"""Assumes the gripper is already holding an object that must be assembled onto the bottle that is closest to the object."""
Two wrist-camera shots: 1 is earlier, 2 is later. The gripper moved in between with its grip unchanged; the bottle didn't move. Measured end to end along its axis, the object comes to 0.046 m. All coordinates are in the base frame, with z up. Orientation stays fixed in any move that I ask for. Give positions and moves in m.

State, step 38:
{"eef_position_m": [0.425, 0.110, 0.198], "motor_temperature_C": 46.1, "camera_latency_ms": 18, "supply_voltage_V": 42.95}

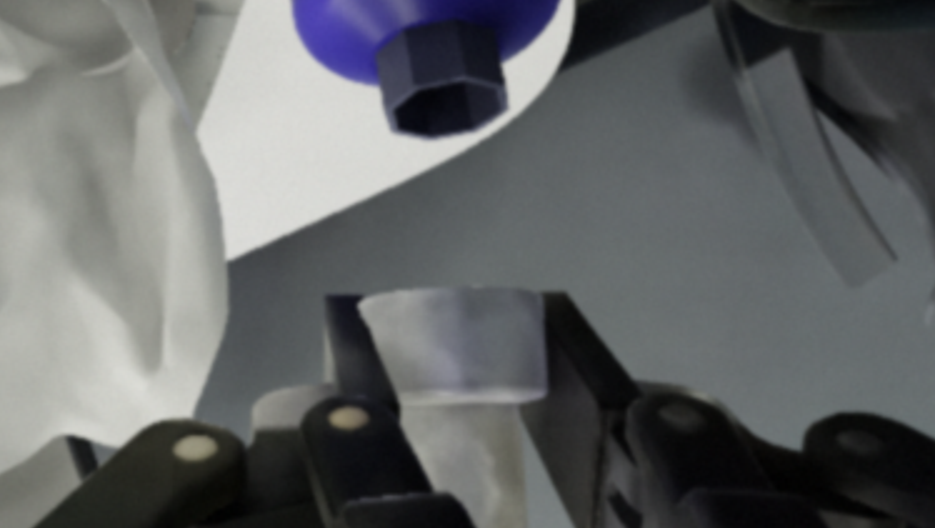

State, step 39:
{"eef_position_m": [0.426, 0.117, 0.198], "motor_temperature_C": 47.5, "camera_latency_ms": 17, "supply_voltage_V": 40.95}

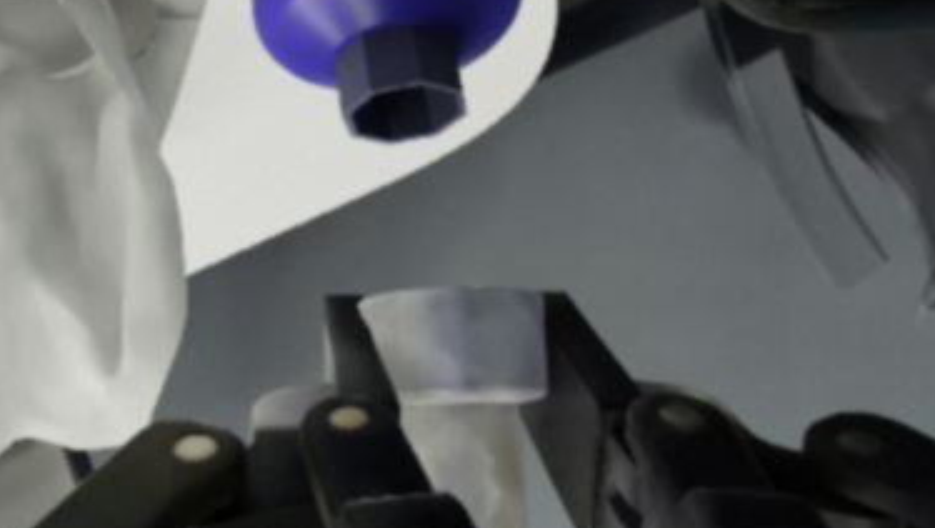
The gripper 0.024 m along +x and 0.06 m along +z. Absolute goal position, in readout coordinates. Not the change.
[0.450, 0.117, 0.258]
